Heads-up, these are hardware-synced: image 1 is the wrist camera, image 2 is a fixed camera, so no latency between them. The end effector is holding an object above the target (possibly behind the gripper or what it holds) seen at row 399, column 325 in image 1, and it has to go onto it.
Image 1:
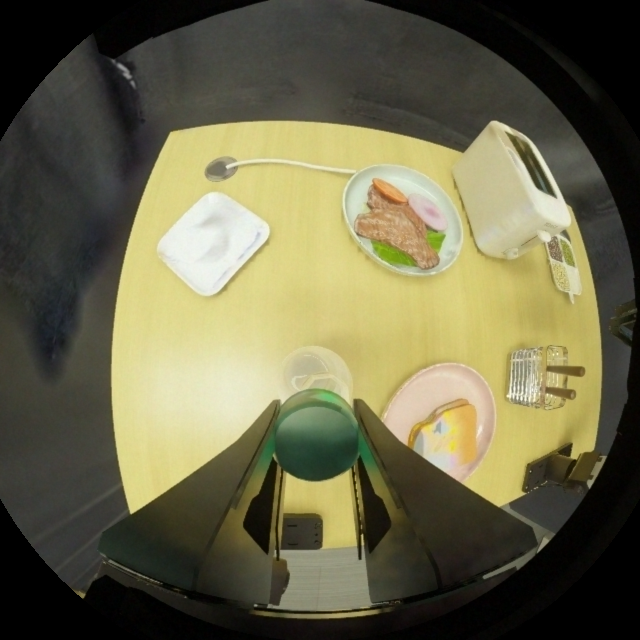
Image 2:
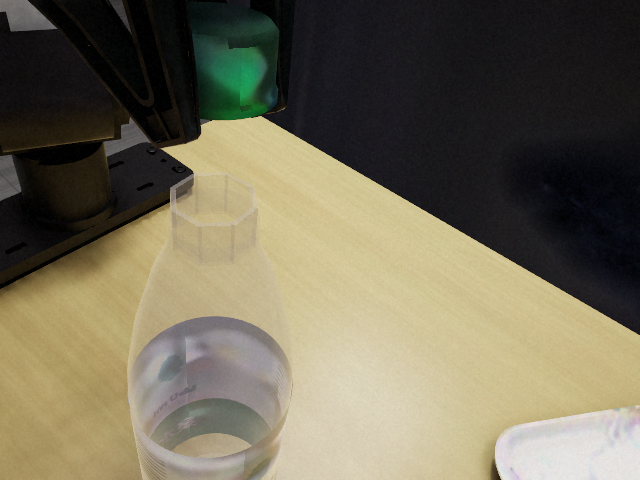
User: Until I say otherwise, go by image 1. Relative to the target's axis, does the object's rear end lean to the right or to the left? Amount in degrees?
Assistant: 4° left
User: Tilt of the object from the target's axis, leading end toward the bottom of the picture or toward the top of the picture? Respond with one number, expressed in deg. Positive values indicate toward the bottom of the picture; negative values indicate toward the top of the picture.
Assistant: -4
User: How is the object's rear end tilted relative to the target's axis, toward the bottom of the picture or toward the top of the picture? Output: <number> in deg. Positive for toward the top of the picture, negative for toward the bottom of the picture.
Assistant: -4
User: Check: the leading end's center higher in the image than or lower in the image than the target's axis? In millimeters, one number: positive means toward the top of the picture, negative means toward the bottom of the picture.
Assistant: -7.3
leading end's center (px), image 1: (315, 427)
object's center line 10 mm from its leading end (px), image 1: (316, 436)
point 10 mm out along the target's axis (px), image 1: (328, 402)
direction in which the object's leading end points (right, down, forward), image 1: [-0.03, 0.08, 1.00]
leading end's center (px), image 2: (215, 92)
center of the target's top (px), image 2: (214, 197)
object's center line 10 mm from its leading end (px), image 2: (215, 54)
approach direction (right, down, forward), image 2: [-0.14, 0.73, 0.67]
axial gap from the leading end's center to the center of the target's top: 26.5 mm
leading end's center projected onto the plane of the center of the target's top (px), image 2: (214, 175)
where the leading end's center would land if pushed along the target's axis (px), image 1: (311, 413)
